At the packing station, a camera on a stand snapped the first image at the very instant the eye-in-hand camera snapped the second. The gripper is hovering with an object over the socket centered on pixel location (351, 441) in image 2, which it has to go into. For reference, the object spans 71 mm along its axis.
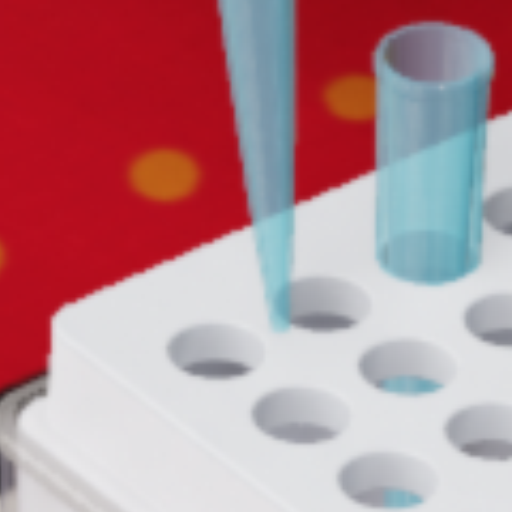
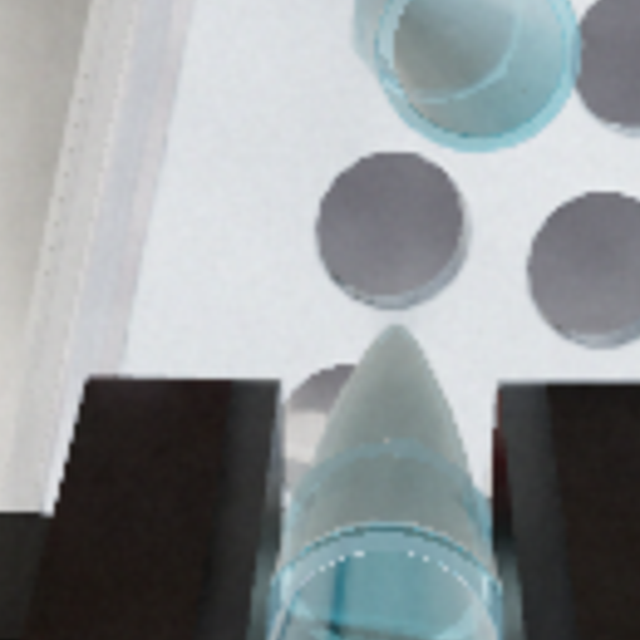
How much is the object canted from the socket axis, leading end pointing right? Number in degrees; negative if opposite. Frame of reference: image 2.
6

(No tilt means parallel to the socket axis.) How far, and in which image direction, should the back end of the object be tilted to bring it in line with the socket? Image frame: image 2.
6° to the right

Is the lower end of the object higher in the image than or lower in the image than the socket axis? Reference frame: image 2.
higher

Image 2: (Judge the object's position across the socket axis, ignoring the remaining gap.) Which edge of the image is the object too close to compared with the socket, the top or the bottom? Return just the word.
top
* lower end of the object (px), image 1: (280, 328)
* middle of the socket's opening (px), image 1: (217, 349)
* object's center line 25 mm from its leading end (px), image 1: (261, 51)
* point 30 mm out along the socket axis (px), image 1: (223, 26)
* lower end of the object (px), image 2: (395, 338)
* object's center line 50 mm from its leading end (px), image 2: (388, 540)
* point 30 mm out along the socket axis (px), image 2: (411, 563)
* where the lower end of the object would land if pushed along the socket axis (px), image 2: (395, 337)
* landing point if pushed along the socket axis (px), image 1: (280, 331)
